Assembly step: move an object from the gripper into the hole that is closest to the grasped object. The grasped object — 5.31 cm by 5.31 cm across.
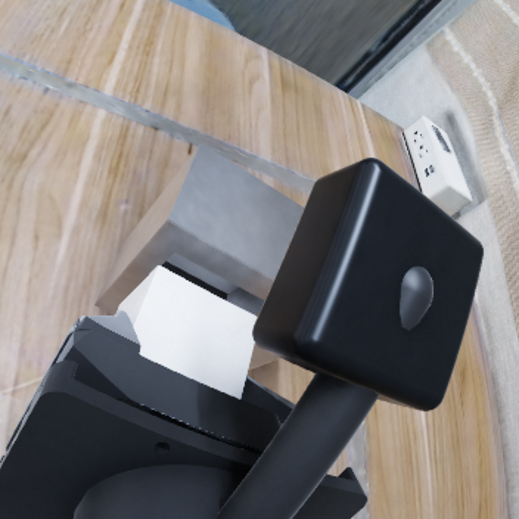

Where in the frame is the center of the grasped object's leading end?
(185, 311)
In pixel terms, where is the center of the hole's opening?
(198, 299)
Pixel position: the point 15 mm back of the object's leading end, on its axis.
(176, 337)
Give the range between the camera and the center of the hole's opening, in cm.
22.6 cm
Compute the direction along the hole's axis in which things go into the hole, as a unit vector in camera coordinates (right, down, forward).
[0.25, -0.69, 0.68]
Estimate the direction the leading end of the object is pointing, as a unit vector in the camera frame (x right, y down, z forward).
[0.26, -0.69, 0.68]
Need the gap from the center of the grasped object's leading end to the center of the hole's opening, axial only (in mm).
13
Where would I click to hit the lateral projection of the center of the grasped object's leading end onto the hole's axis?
(191, 321)
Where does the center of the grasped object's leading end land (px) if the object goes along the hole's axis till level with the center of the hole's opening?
(192, 289)
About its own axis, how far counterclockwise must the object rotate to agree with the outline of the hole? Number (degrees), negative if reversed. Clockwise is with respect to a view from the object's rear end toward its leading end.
-0.3
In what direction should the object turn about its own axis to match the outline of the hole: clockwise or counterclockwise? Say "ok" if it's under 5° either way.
ok
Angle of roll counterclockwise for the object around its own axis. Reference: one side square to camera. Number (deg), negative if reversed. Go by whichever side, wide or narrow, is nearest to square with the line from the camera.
-18.0
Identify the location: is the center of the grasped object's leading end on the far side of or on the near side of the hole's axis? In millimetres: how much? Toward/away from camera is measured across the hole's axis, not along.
8 mm to the near side
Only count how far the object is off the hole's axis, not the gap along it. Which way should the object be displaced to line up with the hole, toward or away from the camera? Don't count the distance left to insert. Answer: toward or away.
away
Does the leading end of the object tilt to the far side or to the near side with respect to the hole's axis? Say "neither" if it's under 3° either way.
neither
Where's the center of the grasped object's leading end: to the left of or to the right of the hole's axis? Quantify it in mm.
4 mm left
